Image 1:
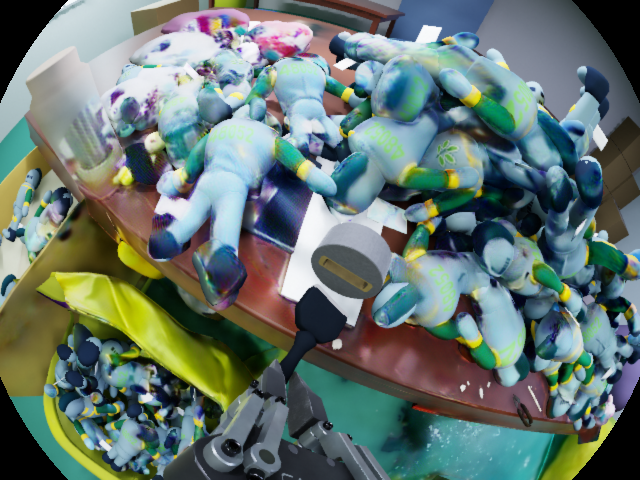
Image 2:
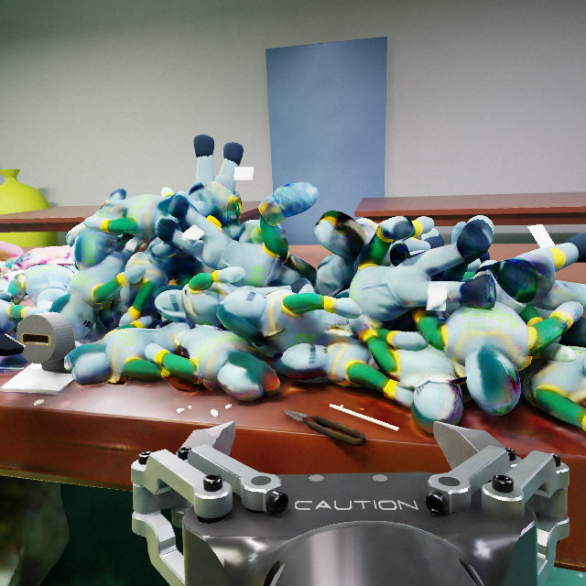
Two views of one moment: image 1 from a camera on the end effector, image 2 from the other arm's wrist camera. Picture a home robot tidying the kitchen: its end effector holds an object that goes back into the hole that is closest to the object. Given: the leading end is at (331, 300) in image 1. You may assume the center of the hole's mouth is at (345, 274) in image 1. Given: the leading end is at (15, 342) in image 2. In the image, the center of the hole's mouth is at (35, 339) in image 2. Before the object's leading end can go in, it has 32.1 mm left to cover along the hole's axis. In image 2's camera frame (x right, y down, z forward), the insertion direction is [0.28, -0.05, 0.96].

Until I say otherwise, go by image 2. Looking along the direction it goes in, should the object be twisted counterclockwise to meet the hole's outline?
Yes.
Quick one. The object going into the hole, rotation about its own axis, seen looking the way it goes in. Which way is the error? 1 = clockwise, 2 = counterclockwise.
1
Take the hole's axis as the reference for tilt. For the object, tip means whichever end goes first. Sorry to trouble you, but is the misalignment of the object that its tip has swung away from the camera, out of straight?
No
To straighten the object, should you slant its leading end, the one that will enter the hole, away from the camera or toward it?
away
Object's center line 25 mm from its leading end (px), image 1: (316, 322)
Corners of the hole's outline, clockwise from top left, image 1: (326, 257), (368, 283), (362, 290), (322, 265)
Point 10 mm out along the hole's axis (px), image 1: (341, 282)
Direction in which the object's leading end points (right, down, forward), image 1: [0.50, -0.59, 0.64]
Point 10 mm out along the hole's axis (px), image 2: (29, 340)
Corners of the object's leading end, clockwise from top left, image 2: (5, 333), (26, 346), (25, 352), (4, 339)
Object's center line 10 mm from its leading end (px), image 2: (8, 344)
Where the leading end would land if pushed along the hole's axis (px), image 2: (35, 339)
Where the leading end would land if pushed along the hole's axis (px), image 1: (345, 274)
